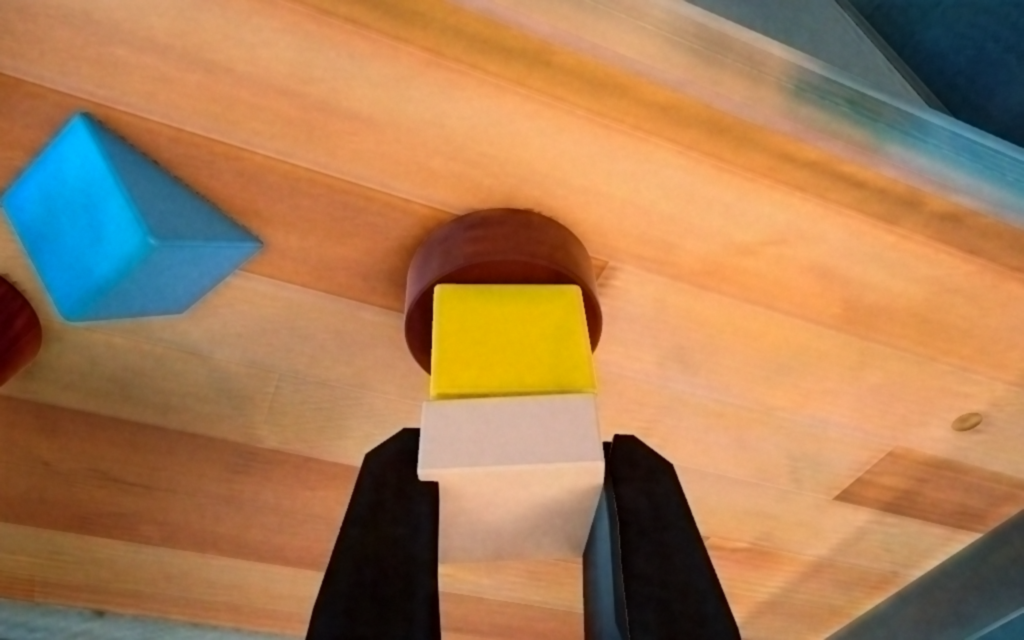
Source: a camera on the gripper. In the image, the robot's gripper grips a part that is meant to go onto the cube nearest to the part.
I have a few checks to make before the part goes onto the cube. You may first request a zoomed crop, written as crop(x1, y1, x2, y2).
crop(380, 230, 680, 530)
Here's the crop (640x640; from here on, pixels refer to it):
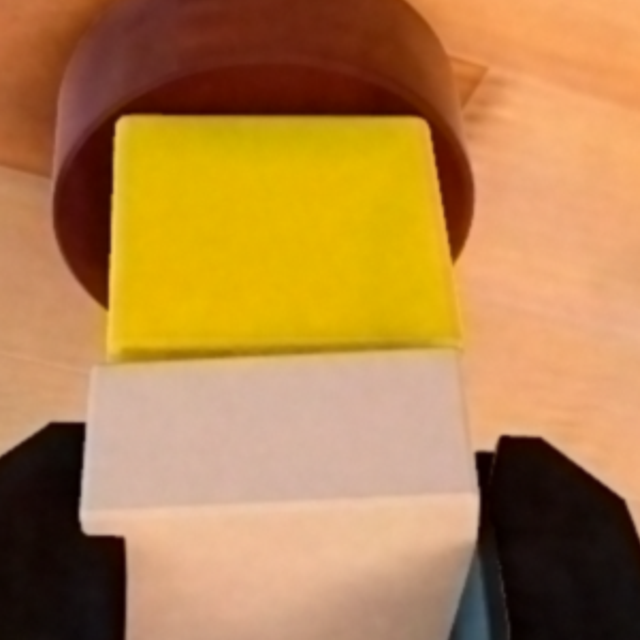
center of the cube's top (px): (280, 459)
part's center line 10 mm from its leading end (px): (286, 568)
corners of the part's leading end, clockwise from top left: (89, 360), (461, 342), (452, 552), (131, 566)
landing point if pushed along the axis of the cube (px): (283, 445)
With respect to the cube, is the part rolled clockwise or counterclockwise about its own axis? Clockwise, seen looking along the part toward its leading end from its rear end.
counterclockwise
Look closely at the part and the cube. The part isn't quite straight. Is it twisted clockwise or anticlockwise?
anticlockwise
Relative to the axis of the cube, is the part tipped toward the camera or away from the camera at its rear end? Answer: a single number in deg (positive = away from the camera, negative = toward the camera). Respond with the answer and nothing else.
+1
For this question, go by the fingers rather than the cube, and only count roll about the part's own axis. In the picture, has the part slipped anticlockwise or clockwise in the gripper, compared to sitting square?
anticlockwise
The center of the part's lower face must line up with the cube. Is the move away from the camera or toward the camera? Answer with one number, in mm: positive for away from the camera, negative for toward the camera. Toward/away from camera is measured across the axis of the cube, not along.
+2
